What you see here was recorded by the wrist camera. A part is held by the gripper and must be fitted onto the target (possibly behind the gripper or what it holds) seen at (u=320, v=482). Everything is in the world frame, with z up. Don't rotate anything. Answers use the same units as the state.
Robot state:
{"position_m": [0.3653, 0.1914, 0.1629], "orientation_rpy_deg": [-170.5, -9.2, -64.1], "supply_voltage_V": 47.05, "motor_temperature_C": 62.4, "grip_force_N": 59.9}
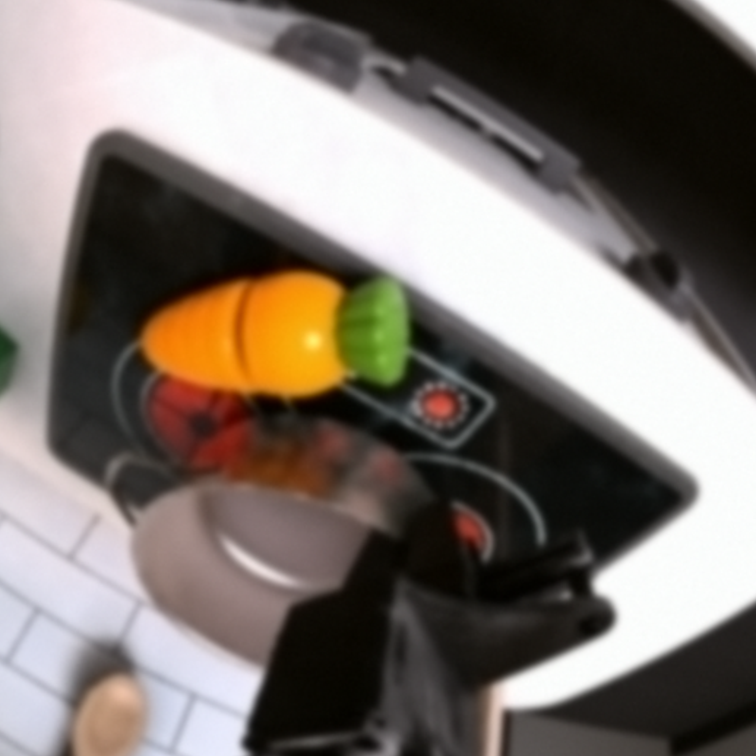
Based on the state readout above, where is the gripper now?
[0.3653, 0.1914, 0.1629]
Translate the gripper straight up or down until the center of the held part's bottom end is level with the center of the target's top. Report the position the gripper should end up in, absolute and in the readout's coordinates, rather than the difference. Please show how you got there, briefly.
Now at [0.3653, 0.1914, 0.1629]
Move by [0.0000, 0.0000, -0.0101]
x: 0.3653 + 0.0000 = 0.3653
y: 0.1914 + 0.0000 = 0.1914
z: 0.1629 - 0.0101 = 0.1528
So: [0.3653, 0.1914, 0.1528]
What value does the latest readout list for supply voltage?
47.05 V
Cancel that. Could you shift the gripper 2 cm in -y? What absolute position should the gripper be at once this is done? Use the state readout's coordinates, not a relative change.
[0.3653, 0.1714, 0.1629]
